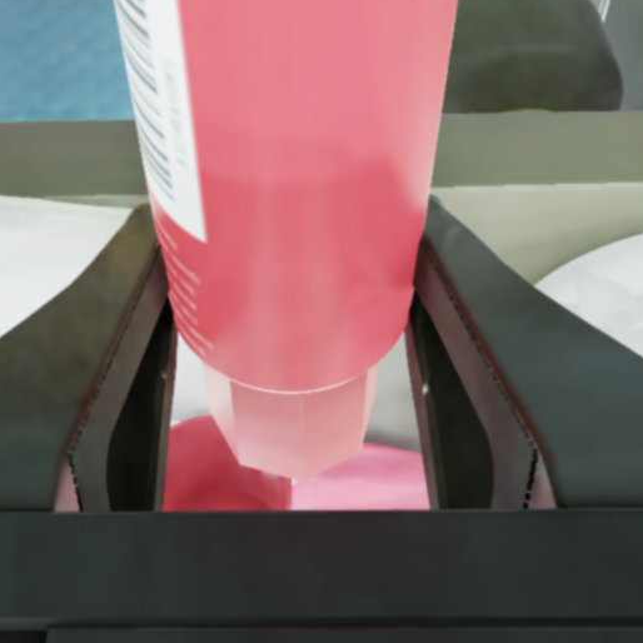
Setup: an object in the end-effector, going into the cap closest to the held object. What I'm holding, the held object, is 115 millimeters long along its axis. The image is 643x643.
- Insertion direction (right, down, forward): [0.08, 0.63, 0.77]
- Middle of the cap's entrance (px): (210, 488)
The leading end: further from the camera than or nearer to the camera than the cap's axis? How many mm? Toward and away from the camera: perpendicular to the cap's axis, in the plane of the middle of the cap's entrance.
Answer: Nearer, 6 mm
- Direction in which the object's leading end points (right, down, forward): [0.06, 0.62, 0.78]
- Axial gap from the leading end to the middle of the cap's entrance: 44 mm
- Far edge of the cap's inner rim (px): (203, 419)
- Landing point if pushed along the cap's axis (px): (297, 506)
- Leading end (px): (292, 403)
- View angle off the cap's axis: 24°
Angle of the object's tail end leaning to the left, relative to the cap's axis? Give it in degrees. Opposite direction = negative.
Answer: -1
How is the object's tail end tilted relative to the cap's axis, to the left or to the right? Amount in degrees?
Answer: Right, 1°
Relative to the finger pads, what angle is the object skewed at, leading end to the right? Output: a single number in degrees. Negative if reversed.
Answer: 0
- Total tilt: 1°
